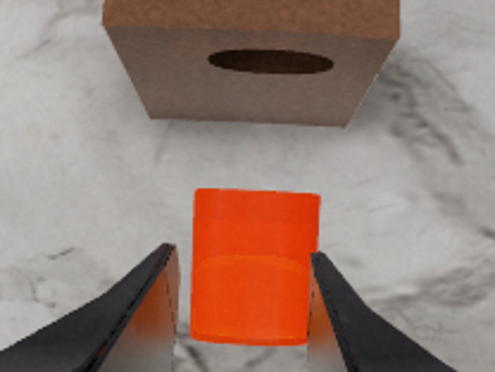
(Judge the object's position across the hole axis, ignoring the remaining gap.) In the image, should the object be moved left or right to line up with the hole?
Right

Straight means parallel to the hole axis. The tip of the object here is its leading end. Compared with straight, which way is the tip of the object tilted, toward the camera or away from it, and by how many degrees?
Toward the camera, 6°

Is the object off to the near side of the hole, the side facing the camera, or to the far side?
near

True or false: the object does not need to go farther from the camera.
False
